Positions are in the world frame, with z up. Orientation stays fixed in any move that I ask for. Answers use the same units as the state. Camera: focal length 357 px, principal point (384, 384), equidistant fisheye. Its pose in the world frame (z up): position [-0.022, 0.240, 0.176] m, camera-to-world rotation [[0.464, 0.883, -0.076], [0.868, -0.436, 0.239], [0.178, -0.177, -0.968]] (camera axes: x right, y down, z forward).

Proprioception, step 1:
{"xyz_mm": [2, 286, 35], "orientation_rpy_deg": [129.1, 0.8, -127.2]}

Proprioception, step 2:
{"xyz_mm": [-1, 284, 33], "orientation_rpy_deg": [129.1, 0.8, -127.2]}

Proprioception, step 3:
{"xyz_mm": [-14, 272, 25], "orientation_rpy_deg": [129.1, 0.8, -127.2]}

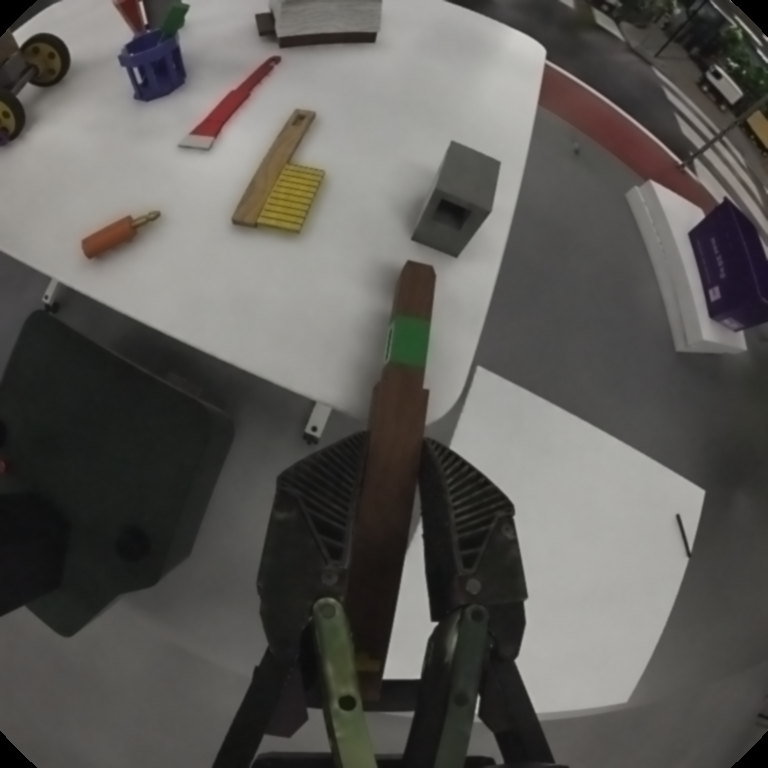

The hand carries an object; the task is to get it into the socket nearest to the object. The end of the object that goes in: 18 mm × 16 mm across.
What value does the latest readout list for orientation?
[129.1, 0.8, -127.2]
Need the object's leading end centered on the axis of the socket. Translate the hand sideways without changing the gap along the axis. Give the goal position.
[-9, 277, 34]
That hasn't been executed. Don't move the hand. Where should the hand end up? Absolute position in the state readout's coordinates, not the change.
[-14, 272, 25]
